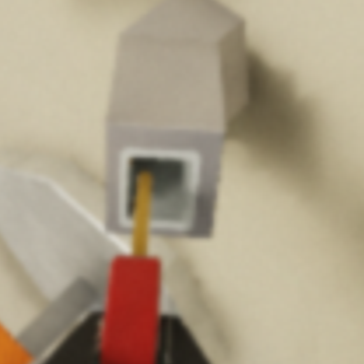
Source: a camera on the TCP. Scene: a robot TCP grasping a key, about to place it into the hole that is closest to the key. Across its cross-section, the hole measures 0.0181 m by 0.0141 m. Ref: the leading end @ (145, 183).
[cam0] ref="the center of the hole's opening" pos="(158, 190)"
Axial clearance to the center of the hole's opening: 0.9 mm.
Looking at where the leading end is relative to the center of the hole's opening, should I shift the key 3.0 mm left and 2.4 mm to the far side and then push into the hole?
No. That move goes the wrong way. Tilt the key's back end 2 degrees to the near side, pivoting on its leading end. Move the key 3.0 mm right and 2.4 mm to the far side. Then push it straight in.

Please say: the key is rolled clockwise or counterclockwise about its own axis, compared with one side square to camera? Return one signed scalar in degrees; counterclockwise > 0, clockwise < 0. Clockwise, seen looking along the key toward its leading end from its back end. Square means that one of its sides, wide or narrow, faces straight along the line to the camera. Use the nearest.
3

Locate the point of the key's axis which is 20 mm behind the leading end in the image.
(140, 246)

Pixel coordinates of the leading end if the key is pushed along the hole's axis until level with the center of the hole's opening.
(145, 181)
